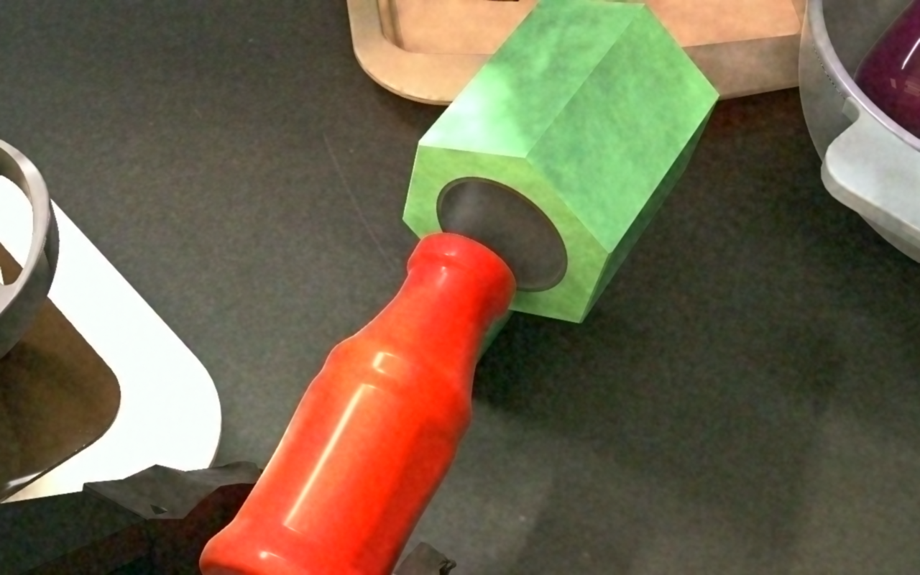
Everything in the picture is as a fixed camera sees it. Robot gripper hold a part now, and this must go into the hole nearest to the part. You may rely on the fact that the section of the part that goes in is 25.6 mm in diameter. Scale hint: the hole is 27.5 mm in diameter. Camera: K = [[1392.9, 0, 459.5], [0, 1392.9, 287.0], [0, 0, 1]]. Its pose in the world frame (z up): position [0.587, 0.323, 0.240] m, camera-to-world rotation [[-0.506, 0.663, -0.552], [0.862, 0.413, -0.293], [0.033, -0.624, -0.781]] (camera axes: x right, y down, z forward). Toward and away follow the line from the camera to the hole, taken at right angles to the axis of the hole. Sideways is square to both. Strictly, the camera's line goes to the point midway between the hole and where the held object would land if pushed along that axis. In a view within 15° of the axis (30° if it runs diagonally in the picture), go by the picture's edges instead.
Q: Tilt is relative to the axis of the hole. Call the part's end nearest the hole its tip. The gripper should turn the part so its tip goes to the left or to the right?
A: So the tip goes to the right.

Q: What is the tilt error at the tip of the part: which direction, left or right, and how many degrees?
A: Left, 7°

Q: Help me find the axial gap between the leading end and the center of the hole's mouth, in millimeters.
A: 9.9

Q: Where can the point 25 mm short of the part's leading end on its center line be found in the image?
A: (411, 368)

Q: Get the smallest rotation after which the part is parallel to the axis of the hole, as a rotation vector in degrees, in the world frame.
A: [0, -8, -5]

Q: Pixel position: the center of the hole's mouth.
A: (500, 236)

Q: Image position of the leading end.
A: (469, 265)

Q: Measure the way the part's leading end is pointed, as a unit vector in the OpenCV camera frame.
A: [0.43, -0.77, 0.47]

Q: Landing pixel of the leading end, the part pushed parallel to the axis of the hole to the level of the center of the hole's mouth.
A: (494, 232)

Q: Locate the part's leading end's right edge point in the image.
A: (515, 292)

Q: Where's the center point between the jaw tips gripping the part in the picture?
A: (346, 521)

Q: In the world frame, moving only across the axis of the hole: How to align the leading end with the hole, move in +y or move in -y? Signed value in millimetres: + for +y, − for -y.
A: 1.5

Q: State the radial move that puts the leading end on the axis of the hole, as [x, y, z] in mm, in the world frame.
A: [0.0, 1.5, -0.2]

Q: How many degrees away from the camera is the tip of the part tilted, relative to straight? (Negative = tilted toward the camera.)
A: -5°
